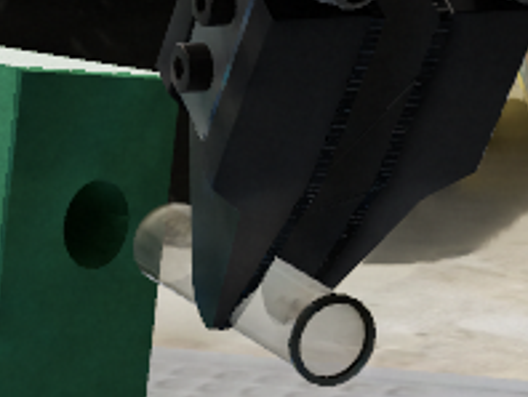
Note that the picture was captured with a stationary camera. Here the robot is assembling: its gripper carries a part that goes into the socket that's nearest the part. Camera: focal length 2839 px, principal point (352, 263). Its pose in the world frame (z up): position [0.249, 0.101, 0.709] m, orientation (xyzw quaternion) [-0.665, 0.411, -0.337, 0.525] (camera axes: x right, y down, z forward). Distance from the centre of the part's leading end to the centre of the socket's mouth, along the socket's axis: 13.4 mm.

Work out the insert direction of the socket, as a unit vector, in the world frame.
[0.27, 0.96, 0.00]
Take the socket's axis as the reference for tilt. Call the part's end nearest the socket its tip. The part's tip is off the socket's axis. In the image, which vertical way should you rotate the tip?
Down
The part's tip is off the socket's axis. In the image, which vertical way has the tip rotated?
Up
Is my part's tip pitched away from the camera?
Yes.
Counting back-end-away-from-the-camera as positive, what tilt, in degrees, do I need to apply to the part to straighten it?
17.4 degrees
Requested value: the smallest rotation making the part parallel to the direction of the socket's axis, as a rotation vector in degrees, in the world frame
[-4, 1, 19]
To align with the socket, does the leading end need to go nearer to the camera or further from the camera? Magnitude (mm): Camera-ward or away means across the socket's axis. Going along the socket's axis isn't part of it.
Nearer, 0.6 mm
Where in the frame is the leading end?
(171, 242)
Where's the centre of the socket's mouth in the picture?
(96, 224)
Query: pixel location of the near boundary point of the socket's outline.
(64, 217)
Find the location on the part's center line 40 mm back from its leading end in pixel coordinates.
(317, 331)
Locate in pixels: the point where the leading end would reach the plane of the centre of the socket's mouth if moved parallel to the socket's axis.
(99, 226)
